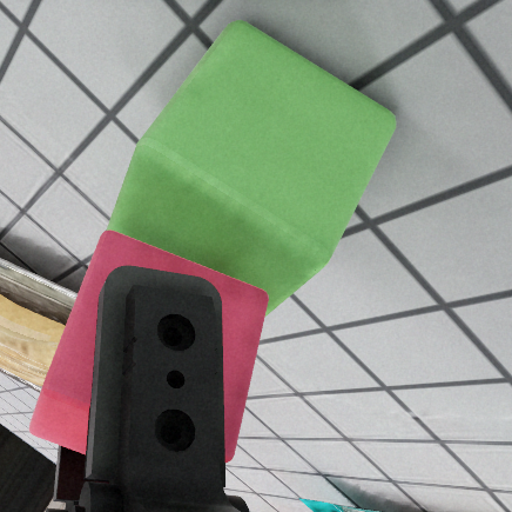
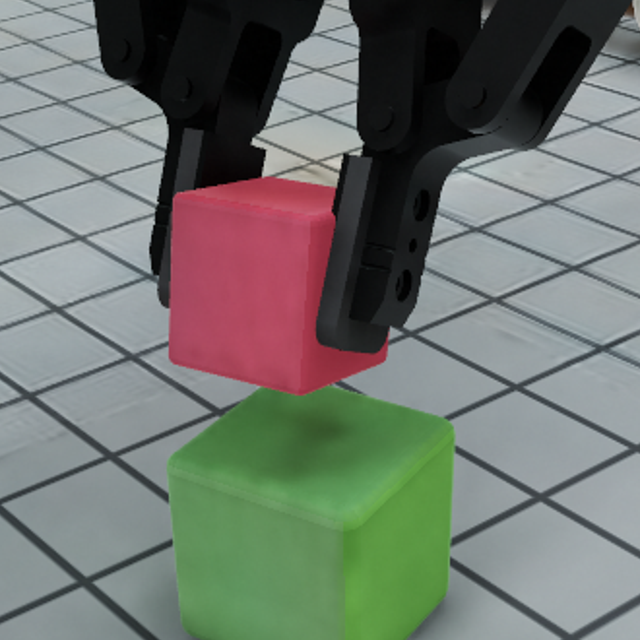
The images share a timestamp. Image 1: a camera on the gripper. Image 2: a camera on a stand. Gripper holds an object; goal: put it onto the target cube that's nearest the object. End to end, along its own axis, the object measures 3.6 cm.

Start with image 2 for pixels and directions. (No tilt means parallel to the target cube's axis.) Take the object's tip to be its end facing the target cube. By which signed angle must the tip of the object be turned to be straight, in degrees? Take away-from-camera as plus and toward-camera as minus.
+12°

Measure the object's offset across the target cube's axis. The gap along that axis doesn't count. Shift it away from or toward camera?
Toward

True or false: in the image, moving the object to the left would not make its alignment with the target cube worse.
False

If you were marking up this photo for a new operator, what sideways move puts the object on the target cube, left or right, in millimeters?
Right, 6.8 mm

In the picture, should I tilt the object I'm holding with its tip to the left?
No

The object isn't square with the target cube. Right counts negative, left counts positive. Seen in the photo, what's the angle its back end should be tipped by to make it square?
5°
